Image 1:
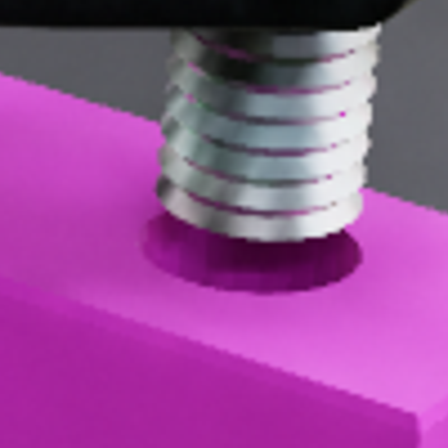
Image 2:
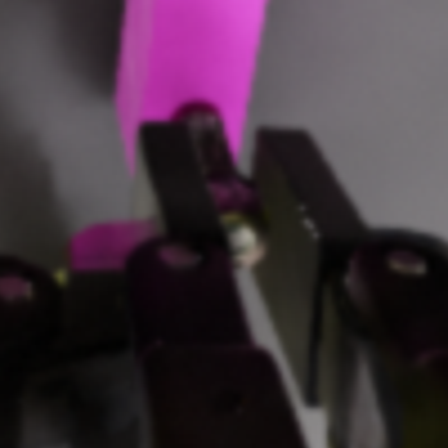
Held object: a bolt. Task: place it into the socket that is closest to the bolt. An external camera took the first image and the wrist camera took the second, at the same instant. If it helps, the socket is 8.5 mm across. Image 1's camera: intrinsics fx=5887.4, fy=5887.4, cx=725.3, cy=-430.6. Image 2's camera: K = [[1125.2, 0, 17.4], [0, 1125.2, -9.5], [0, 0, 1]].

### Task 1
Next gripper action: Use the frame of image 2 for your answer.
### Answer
It's lined up and straight, so guide it straight in.
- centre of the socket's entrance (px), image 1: (249,246)
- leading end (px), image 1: (258,194)
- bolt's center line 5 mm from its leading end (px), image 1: (270,73)
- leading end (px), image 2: (199,130)
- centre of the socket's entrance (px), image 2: (195,122)
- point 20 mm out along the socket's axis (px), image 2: (223,207)
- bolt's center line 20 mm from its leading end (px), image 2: (223,221)
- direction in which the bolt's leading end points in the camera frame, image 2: [-0.04, -0.53, 0.85]
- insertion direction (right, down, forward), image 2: [-0.06, -0.51, 0.86]
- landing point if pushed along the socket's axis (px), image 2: (196,122)
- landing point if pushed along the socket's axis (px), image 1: (253,246)
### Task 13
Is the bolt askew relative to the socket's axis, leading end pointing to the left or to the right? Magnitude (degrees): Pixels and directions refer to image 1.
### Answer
left, 1 degree
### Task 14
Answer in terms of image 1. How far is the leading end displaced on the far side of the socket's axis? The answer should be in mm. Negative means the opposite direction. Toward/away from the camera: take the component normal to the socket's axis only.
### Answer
0.1
